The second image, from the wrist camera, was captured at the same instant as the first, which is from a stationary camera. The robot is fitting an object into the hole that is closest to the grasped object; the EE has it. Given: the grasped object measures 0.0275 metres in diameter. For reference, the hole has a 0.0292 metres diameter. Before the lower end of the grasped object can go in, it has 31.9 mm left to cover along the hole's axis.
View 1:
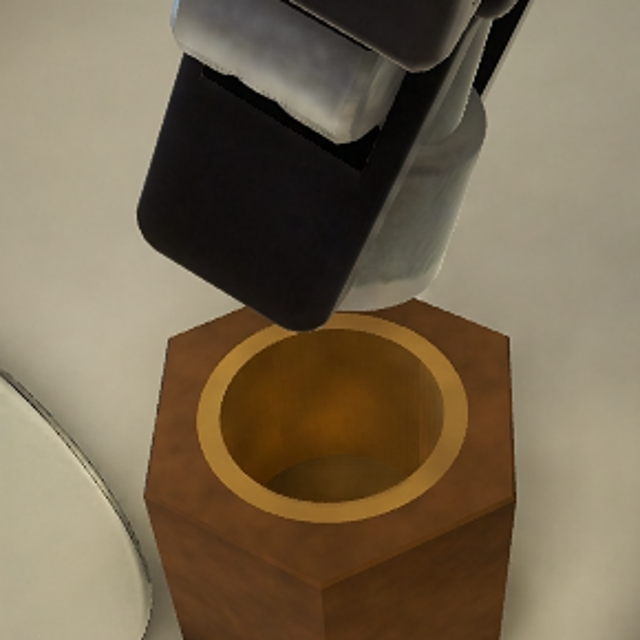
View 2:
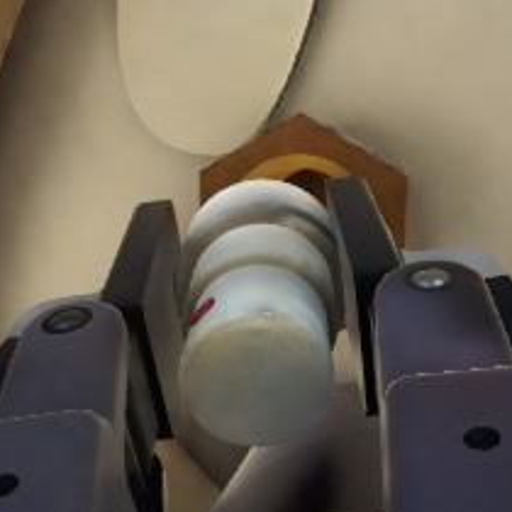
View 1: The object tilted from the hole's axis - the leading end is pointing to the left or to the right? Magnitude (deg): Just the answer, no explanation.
Left, 16°

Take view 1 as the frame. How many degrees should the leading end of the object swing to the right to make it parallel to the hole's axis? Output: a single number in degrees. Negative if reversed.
16

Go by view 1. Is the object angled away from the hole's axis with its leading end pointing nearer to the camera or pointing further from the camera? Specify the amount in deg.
Nearer, 5°

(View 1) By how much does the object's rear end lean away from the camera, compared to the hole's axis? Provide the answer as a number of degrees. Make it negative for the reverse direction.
5
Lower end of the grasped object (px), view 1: (320, 229)
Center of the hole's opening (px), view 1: (331, 411)
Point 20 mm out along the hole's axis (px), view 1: (323, 302)
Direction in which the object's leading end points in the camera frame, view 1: [-0.19, 0.64, 0.74]
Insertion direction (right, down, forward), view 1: [0.10, 0.58, 0.81]
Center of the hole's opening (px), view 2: (298, 234)
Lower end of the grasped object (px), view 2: (262, 256)
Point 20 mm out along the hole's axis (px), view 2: (278, 245)
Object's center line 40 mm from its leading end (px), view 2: (262, 361)
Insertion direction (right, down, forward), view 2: [0.28, -0.07, 0.96]
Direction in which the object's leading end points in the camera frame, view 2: [0.05, -0.26, 0.97]
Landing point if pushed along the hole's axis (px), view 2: (297, 237)
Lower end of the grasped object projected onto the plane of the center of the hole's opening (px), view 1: (333, 413)

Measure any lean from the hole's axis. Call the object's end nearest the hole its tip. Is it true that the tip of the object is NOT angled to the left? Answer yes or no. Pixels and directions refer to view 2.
no
